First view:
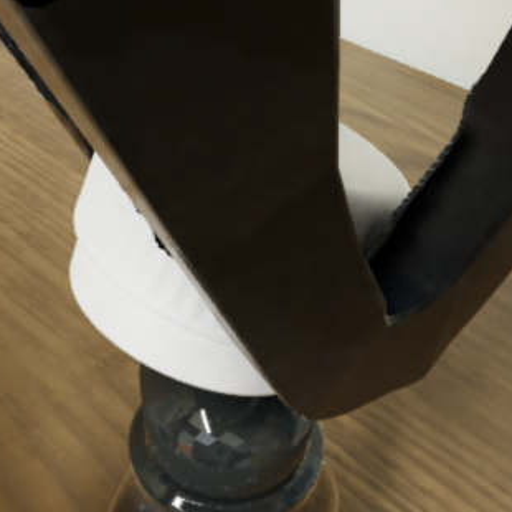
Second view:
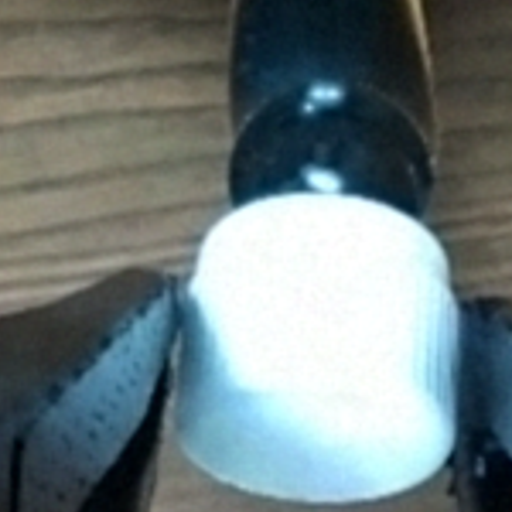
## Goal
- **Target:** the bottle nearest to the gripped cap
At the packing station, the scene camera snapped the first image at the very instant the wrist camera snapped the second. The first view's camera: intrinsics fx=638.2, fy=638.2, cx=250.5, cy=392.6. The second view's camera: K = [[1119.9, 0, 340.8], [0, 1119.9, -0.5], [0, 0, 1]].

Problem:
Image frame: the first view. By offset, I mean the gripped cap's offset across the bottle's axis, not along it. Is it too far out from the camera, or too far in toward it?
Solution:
Too far in toward the camera, 2.9 mm.
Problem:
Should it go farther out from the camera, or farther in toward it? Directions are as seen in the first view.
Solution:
Farther out from the camera, 2.9 mm.
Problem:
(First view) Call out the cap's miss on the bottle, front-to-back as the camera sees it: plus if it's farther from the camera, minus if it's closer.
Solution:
-2.9 mm
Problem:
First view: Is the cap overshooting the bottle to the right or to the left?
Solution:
left
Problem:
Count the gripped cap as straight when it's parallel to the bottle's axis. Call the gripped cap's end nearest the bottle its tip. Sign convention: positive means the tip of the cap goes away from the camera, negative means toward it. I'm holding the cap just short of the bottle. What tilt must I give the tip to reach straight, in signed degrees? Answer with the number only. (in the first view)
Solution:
13
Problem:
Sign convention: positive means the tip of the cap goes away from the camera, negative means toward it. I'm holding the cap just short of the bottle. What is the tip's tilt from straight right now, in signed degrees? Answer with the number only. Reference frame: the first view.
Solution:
-13
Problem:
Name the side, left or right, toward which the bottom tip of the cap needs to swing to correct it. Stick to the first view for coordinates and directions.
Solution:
right
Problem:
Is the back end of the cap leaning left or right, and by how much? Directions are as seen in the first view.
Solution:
Right, 19°
